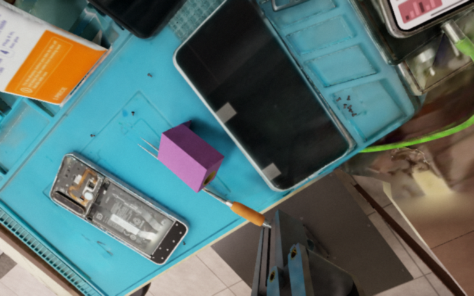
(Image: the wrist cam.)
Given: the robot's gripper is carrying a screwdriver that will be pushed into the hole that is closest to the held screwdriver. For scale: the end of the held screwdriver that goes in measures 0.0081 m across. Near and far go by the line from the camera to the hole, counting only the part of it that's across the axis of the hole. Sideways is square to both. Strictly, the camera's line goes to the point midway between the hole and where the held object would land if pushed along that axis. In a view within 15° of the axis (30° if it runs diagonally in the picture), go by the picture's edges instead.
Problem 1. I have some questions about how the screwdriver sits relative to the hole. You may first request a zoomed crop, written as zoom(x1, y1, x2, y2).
zoom(160, 130, 260, 230)
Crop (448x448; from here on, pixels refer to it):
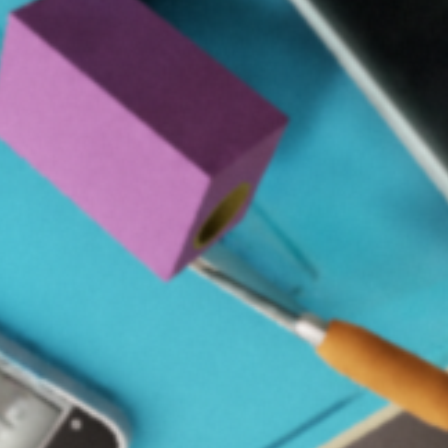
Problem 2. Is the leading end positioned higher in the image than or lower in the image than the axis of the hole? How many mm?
Lower, 9.5 mm
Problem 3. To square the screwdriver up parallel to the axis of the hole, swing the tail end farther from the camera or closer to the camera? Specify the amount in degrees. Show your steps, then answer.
If it were straight, the screwdriver would be seen about 77° from end-on
It's seen about 90° from end-on
Its tail end leans 90 - 77 = 13° farther from the camera, so its leading end points closer to the camera
=> Closer, 13°
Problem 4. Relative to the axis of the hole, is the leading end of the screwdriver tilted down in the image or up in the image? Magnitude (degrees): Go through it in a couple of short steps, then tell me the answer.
Leading end at [201, 268]
30 mm back along its center line: [347, 347]
If it were straight, that would be at [330, 378]
The difference has a component of 34.3 px up in the image
At about 5.84 px/mm, that's 34.3 / 5.84 = 5.9 mm
Its tail end leans asin(5.9 / 30) = 11° that way, so its leading end points down in the image
=> Down, 11°
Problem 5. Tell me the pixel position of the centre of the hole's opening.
[222, 215]
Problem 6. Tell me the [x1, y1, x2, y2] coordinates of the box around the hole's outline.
[198, 187, 246, 243]
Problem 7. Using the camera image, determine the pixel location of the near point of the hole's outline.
[216, 209]
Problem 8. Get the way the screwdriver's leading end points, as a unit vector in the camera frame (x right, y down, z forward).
[-0.87, -0.49, -0.04]
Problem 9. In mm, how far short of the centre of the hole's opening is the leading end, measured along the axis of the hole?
3.3 mm
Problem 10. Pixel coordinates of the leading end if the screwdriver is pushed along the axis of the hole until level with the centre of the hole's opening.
[187, 256]
